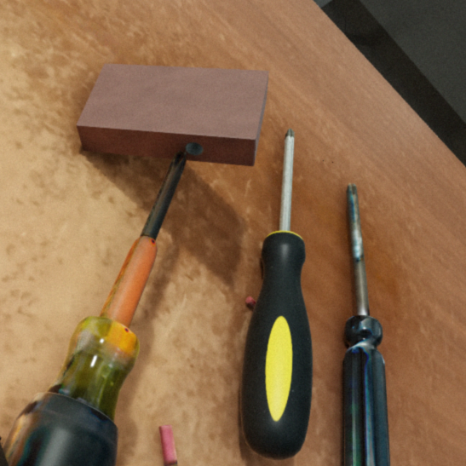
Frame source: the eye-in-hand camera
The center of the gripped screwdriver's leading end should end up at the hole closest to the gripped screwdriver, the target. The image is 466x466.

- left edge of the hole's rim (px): (185,146)
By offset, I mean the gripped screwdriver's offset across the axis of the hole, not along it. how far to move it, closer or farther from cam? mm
closer, 2.4 mm
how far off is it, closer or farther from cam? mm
farther, 2.4 mm
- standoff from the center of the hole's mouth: 1.0 mm
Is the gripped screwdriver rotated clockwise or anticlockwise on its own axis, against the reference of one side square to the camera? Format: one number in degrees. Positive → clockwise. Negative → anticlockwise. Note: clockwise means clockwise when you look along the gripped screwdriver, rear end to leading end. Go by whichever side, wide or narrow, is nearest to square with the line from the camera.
-19
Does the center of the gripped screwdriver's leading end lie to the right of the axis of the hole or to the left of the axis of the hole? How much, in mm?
3.2 mm left
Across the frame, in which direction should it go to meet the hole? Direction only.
right
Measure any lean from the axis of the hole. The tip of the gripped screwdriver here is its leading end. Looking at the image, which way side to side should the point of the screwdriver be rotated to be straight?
Left
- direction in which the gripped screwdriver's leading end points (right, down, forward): [0.35, -0.77, 0.53]
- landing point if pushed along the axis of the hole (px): (183,151)
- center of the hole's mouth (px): (194,148)
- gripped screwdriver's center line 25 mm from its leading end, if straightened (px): (165,211)
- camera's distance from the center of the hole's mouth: 18.3 cm
